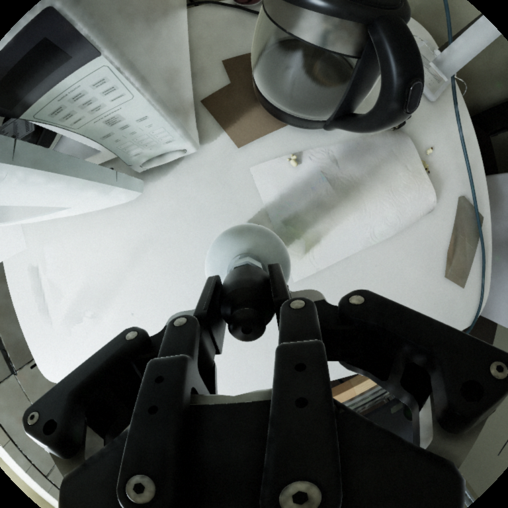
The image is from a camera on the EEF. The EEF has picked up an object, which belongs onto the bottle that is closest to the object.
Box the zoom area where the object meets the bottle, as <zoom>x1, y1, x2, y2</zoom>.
<zoom>200, 240, 300, 340</zoom>
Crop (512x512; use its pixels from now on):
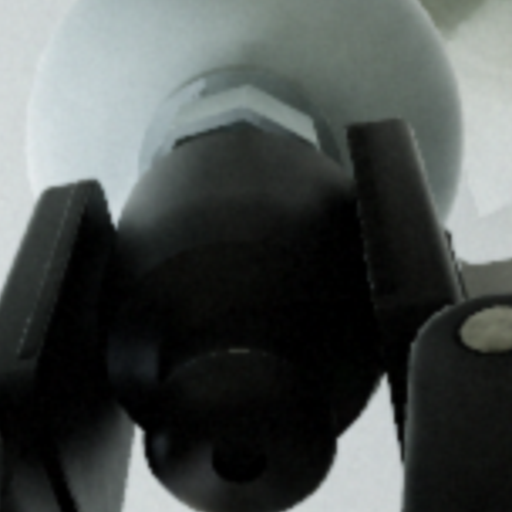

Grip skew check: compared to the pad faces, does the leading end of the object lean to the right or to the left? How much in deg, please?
0°

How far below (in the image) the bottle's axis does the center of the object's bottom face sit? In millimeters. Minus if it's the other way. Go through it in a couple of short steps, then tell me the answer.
Leading end at (246, 246), bottle at (234, 207)
Gap along the axis ≈ 5.8 mm
Pushed straight on, it lands at (248, 232)
Its miss has a component of 24.9 px toward the bottom of the picture
Scale that way ≈ 8.78 px/mm
Offset = 24.9 / 8.78 = 2.8 mm
Answer: 2.8

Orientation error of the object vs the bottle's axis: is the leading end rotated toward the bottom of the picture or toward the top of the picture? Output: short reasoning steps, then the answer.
Leading end at (246, 246)
30 mm back along its center line: (240, 412)
If it were straight, that would be at (236, 349)
The difference has a component of 66.2 px toward the bottom of the picture
At about 11.17 px/mm, that's 66.2 / 11.17 = 5.9 mm
Its rear end leans asin(5.9 / 30) = 11° that way, so its leading end points toward the top of the picture
Answer: up

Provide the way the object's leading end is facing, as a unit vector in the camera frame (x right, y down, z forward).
[-0.01, -0.32, 0.95]
